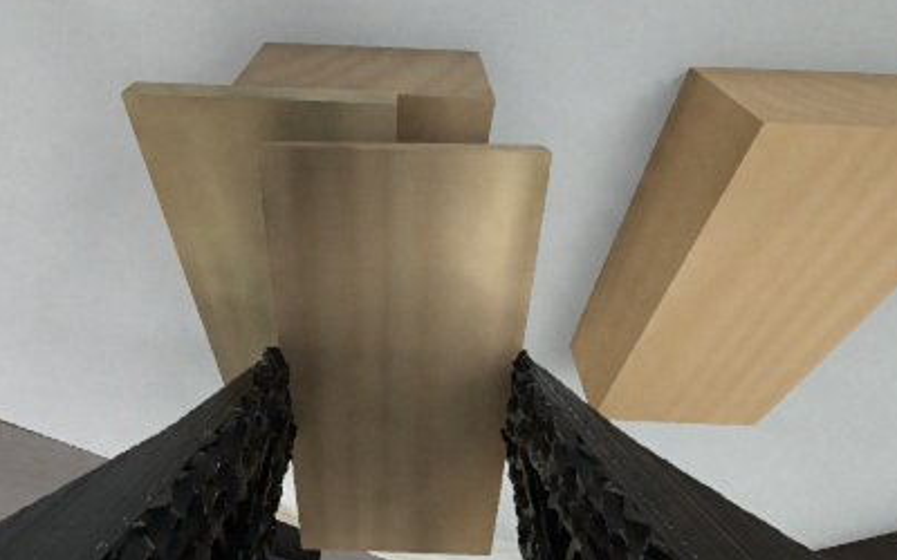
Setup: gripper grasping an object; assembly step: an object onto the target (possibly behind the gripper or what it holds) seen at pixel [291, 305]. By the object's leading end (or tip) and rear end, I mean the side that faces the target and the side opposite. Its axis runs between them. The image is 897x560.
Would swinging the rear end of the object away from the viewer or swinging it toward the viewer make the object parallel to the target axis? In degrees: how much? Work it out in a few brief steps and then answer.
If it were straight, the object would be seen about 54° from end-on
It's seen about 38° from end-on
Its rear end leans 54 - 38 = 16° toward the viewer, so its leading end points away from the viewer
Final answer: away, 16°
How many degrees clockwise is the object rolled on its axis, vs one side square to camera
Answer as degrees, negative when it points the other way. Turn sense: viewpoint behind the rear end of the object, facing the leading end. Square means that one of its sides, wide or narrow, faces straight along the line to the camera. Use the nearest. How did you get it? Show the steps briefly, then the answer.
Across its leading end, its midline runs from (289, 375) to (510, 381)
Square to the camera, that would run from (289, 374) to (510, 382)
So it's rolled about 1° anticlockwise
Final answer: -1
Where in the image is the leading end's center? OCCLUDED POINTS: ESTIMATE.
(399, 378)
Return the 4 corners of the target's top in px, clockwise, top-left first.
(116, 92), (398, 103), (386, 421), (232, 415)
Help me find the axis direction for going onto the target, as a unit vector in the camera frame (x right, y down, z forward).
[0.03, -0.67, 0.74]
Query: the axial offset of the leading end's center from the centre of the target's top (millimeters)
17.6 mm
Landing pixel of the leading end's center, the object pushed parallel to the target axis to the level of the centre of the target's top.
(400, 318)
